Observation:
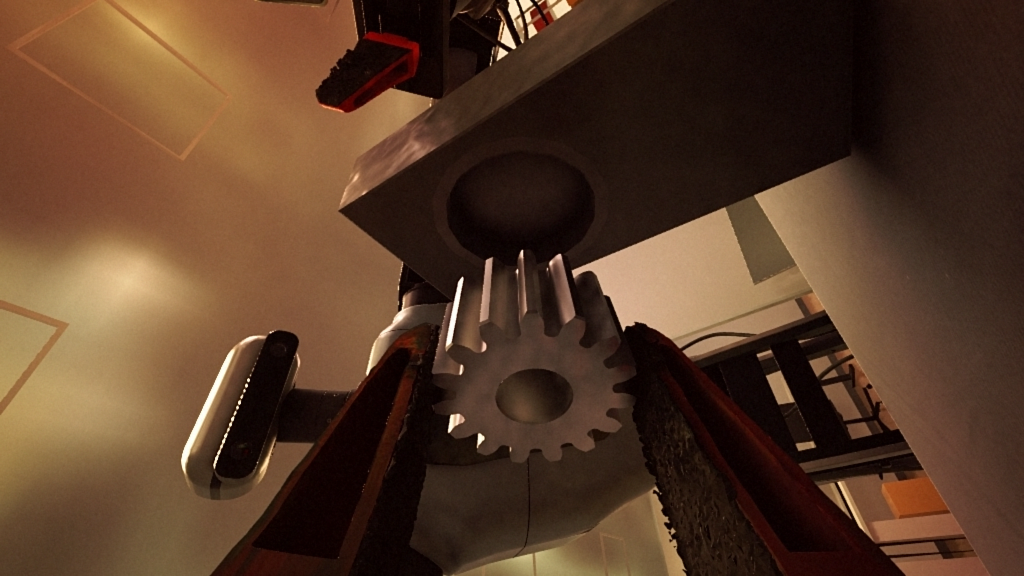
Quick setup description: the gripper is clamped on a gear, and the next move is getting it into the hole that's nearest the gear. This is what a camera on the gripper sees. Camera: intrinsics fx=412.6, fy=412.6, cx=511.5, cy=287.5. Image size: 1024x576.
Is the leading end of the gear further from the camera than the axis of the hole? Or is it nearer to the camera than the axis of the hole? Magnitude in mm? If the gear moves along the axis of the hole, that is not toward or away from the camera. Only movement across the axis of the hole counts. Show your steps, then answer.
Leading end at (529, 323), hole at (520, 216)
Gap along the axis ≈ 40.1 mm
Pushed straight in, it lands at (522, 218)
Its miss has a component of 1.7 px further from the camera
Scale that way ≈ 2.42 px/mm
Offset = 1.7 / 2.42 = 0.7 mm
So: 0.7 mm further
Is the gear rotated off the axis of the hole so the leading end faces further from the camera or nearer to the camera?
Further
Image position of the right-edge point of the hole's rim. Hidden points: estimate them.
(595, 211)
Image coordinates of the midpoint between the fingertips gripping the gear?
(530, 357)
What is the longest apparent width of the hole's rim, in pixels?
150
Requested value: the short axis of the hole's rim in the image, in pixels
115
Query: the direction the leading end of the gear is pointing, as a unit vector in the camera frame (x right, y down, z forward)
[-0.01, -0.52, 0.86]
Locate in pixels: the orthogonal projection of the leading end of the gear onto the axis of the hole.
(527, 322)
